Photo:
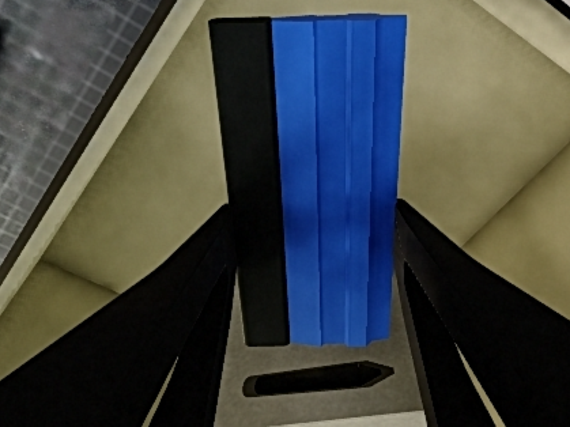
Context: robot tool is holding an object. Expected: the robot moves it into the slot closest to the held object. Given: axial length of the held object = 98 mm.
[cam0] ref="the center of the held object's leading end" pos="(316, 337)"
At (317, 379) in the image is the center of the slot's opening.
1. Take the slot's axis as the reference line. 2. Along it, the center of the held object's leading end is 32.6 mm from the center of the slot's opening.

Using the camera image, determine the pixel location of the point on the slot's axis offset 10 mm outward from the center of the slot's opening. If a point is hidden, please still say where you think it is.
(312, 359)
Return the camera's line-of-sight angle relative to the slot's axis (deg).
31°
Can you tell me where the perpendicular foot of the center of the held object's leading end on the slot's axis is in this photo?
(301, 311)
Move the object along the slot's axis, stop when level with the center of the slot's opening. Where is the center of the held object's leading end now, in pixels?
(332, 407)
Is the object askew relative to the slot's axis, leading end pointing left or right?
left
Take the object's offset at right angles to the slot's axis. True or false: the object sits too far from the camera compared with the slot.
False
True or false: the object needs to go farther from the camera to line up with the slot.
True
